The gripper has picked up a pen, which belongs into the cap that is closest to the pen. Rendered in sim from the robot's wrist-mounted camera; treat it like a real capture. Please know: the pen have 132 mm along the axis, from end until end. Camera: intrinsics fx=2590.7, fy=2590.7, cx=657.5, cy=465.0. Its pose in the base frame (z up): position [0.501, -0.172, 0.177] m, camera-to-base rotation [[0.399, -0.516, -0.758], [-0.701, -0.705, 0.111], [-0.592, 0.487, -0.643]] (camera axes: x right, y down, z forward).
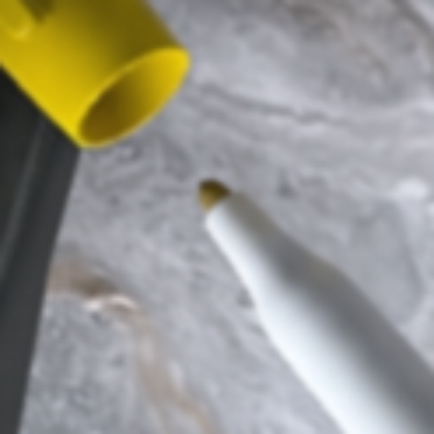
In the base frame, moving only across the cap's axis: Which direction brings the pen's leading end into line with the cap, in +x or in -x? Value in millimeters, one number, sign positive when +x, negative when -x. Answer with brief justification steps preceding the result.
Move right ≈ 0.3 mm, along [0.59, -0.06, -0.80]
Move away from the camera ≈ -6.1 mm, along [-0.80, -0.04, -0.59]
x: 0.3 × 0.59 + -6.1 × -0.8 = 5.1 mm
Final answer: 5.1
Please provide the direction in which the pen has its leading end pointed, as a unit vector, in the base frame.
[-0.01, 1.00, -0.09]
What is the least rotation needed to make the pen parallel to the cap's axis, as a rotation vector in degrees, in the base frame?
[1, 0, 0]
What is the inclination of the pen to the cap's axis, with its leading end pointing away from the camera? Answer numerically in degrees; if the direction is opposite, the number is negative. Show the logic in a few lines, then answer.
Leading end at [202, 182]
20 mm back along its center line: [363, 370]
If it were straight, that would be at [366, 369]
The difference has a component of 1.2 px towards the camera
At about 3.34 px/mm, that's 1.2 / 3.34 = 0.4 mm
Its tail end leans asin(0.4 / 20) = 1° that way, so its leading end points away from the camera
Final answer: 1
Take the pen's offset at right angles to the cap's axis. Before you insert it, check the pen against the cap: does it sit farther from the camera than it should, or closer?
Farther
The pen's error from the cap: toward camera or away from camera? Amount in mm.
Away from camera, 6.1 mm.
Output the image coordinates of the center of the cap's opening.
[133, 97]
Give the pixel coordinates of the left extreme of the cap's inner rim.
[85, 138]
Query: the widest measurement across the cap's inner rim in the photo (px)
125 px
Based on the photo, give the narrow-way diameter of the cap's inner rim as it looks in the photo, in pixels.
49 px
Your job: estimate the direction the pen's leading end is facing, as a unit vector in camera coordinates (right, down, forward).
[-0.65, -0.74, 0.17]
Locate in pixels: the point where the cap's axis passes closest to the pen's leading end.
[186, 158]
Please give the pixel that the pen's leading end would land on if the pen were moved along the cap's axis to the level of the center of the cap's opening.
[150, 123]
